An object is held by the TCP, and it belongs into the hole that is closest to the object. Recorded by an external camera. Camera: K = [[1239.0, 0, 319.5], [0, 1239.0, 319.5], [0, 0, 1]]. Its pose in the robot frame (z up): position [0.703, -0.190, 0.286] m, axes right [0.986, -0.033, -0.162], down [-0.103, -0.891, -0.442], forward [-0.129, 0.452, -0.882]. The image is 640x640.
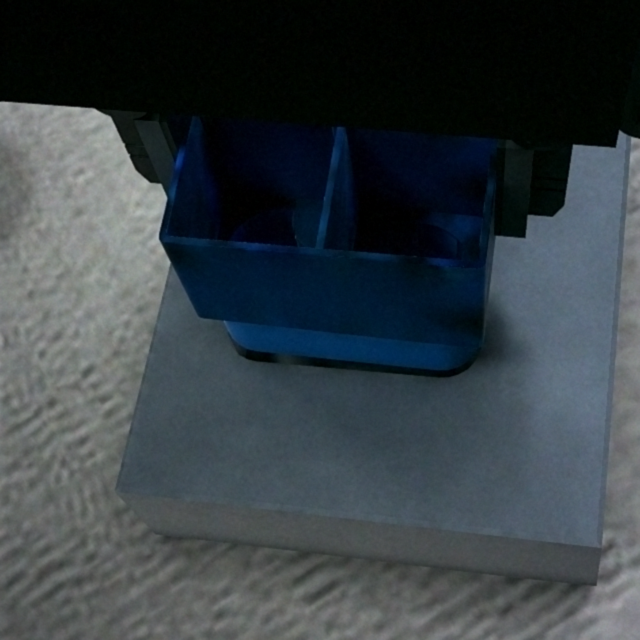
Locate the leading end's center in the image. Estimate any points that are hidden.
[364, 243]
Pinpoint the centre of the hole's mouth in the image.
[366, 253]
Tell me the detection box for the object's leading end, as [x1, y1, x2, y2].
[220, 126, 502, 374]
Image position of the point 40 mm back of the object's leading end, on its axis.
[350, 156]
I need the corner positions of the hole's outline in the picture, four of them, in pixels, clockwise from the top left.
[268, 140], [505, 152], [477, 381], [221, 358]
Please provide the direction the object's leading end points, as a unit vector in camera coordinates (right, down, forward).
[0.11, 0.40, 0.91]
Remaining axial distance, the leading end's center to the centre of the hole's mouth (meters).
0.0039 m
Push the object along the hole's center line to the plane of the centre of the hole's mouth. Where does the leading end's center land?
[366, 251]
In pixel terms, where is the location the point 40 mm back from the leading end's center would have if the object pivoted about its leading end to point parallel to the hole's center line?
[339, 149]
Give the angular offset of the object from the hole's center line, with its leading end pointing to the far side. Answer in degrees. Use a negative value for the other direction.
3
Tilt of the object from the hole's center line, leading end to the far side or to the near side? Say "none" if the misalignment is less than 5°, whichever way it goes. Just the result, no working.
none
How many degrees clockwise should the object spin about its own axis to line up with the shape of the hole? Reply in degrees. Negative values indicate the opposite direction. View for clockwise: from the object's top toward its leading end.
0
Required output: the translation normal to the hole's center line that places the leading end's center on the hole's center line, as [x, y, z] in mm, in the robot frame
[-0.2, -0.3, 0.0]
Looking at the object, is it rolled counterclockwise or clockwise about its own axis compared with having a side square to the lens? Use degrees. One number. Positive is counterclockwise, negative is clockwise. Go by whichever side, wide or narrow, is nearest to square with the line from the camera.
-17
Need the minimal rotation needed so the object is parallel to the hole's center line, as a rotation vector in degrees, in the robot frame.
[-3, -3, 0]
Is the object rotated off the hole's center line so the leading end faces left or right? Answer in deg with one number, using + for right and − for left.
-2
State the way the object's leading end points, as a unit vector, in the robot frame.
[-0.05, 0.05, -1.00]
